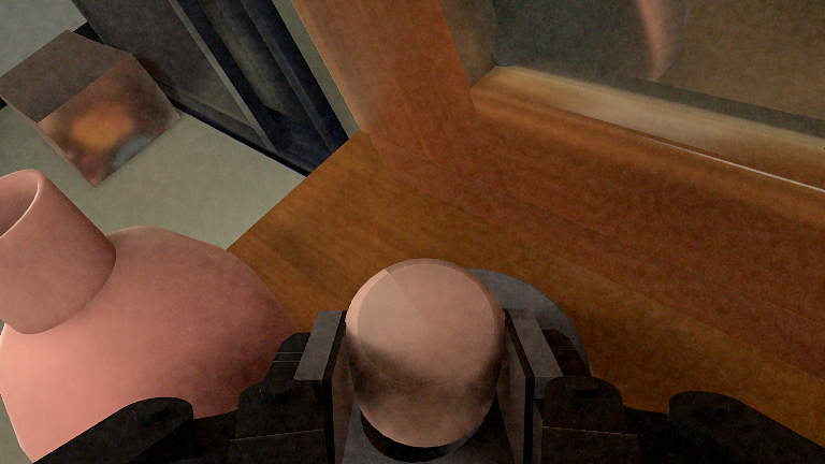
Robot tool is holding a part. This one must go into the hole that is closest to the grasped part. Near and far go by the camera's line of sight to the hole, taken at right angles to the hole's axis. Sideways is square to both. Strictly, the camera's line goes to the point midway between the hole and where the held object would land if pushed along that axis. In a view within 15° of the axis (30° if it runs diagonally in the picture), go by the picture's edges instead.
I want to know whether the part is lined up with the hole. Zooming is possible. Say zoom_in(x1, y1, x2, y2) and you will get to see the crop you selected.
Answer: zoom_in(310, 194, 580, 464)
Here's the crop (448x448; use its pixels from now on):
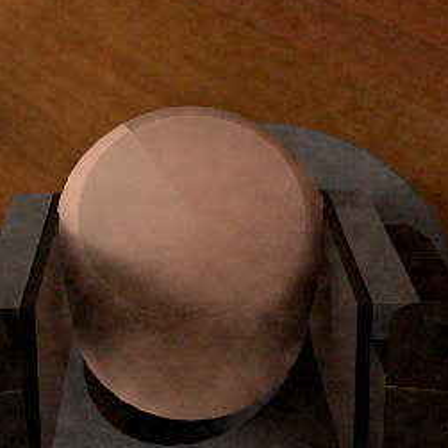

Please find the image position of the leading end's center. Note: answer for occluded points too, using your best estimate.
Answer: (189,301)

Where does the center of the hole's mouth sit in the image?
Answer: (190,333)

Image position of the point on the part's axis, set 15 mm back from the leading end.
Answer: (190,256)

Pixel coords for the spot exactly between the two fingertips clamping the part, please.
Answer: (191,278)

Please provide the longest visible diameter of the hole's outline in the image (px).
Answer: 237

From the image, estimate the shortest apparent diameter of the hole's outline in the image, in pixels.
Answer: 192

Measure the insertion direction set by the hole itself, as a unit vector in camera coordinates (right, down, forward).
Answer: [0.36, 0.66, 0.67]

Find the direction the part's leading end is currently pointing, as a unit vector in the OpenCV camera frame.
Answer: [0.01, 0.57, 0.82]

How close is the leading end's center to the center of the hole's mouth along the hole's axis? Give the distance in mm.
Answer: 8.3 mm

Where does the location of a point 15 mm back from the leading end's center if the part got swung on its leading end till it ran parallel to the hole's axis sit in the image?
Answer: (150,243)

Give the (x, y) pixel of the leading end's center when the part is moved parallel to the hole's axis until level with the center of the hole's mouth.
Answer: (209,331)

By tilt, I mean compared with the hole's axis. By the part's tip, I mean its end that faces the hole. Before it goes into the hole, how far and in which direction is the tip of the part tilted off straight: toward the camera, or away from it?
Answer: 19° away from the camera

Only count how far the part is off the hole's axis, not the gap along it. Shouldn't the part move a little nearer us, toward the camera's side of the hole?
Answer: No

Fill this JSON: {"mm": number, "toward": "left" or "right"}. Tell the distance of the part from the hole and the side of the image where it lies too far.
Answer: {"mm": 2.5, "toward": "right"}

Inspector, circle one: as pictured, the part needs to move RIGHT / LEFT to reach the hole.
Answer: Left
